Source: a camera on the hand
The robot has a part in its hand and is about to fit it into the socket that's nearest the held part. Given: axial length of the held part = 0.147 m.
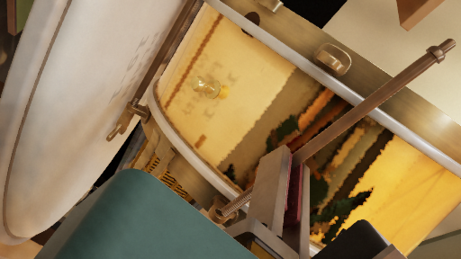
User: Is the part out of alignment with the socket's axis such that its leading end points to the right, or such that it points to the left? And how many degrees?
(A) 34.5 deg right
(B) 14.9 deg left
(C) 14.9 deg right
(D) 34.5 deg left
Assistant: B
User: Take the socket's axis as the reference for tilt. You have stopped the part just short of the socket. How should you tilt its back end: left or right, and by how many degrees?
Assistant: Left, 14.9°
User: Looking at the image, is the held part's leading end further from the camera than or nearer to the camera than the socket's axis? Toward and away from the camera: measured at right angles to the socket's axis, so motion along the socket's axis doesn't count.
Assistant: nearer
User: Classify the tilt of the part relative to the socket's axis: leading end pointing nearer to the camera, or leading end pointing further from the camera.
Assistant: further
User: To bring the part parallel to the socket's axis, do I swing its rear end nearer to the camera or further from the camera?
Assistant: further
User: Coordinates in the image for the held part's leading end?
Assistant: [223, 213]
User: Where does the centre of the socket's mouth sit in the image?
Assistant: [219, 212]
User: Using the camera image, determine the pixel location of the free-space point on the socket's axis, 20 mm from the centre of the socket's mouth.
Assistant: [236, 188]
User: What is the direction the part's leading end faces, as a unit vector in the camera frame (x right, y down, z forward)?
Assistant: [-0.72, 0.62, 0.33]
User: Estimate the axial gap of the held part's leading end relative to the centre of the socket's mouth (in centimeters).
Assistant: 0.62 cm
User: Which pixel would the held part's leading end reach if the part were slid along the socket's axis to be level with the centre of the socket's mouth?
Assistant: [218, 221]
